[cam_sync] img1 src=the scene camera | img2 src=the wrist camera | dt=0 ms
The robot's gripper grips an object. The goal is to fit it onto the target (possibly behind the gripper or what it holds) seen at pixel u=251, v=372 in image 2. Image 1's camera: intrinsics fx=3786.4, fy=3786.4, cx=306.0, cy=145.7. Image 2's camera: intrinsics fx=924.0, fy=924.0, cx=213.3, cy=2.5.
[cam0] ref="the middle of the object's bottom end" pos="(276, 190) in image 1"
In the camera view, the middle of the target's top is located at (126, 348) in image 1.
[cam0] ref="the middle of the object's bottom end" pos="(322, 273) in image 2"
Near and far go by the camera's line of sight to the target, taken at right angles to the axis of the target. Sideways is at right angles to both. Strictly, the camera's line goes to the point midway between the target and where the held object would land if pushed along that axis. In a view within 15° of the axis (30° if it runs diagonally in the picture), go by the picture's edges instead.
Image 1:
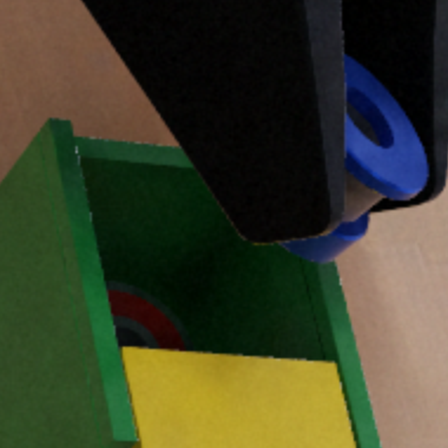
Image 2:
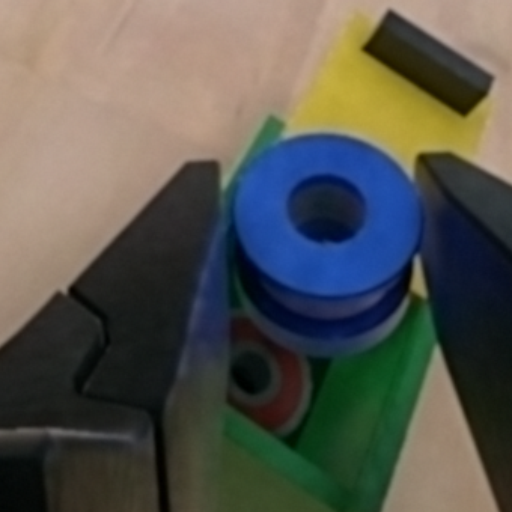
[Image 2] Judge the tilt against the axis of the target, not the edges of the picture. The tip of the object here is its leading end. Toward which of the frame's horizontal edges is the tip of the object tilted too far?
Toward the bottom edge
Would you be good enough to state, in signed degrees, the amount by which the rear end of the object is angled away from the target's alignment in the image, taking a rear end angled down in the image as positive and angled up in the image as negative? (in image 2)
-3°
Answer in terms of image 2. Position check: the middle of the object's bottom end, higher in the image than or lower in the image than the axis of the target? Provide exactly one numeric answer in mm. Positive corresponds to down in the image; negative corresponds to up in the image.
-0.2
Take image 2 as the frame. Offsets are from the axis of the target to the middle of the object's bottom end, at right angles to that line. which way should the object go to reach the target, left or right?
right
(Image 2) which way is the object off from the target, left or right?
left
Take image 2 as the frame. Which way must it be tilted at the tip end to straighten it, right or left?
left
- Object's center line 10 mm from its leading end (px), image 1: (340, 138)
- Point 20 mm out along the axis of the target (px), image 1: (201, 258)
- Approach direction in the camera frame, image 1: [-0.46, 0.55, 0.70]
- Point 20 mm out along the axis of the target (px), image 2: (310, 319)
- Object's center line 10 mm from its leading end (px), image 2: (325, 228)
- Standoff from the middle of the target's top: 32.2 mm
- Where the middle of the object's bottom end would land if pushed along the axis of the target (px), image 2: (224, 367)
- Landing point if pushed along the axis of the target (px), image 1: (152, 338)
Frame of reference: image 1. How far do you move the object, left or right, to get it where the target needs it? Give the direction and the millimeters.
1.5 mm left
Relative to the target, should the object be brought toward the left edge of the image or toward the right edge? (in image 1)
It should be brought toward the left edge.
